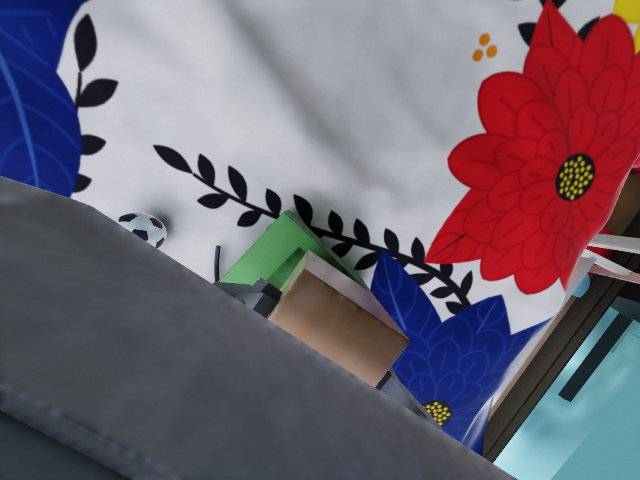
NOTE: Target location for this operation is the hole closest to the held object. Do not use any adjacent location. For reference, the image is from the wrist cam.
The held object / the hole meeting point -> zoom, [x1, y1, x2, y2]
[230, 190, 500, 460]
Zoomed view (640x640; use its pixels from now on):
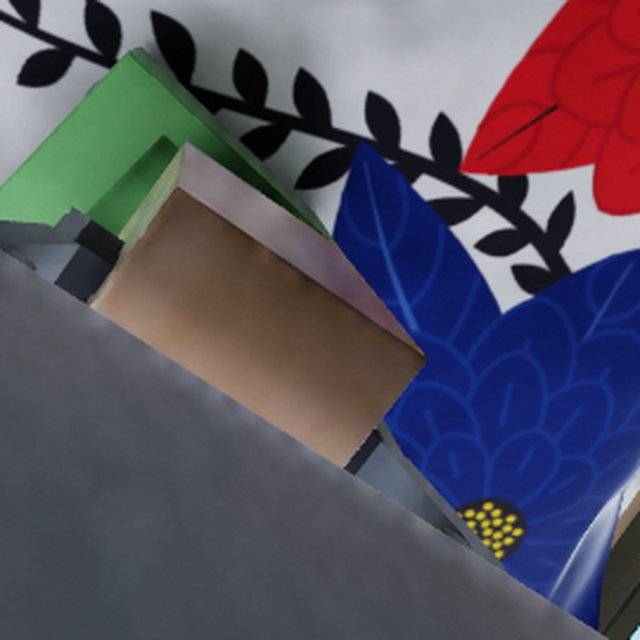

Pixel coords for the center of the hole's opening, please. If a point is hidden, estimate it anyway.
[167, 259]

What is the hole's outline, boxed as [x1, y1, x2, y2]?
[36, 133, 294, 372]

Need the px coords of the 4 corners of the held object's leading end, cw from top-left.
[186, 140], [338, 246], [229, 391], [77, 292]

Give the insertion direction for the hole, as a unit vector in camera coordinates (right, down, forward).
[-0.05, -0.19, 0.98]

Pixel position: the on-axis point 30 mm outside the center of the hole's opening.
[162, 312]

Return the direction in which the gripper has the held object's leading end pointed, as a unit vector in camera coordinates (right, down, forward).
[-0.03, -0.10, 1.00]

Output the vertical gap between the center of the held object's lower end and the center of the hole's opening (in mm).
14.1 mm

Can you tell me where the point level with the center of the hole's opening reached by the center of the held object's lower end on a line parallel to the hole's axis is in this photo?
[206, 248]

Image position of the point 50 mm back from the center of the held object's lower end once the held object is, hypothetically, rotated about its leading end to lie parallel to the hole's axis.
[219, 393]

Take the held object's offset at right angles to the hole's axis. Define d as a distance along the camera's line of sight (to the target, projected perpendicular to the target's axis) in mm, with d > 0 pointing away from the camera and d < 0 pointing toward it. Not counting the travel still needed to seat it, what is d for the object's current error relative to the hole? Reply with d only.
-4.1

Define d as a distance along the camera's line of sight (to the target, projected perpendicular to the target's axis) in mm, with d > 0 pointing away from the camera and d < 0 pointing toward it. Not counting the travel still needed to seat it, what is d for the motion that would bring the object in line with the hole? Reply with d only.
4.1

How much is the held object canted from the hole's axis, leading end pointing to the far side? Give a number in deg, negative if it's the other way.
5.5

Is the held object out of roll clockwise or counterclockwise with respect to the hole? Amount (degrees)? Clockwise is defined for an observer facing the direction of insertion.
Counterclockwise, 8.7°

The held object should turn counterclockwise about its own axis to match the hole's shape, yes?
No

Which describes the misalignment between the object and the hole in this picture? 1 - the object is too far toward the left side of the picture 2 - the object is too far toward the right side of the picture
2

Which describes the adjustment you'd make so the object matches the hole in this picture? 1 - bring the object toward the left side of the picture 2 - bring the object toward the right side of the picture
1
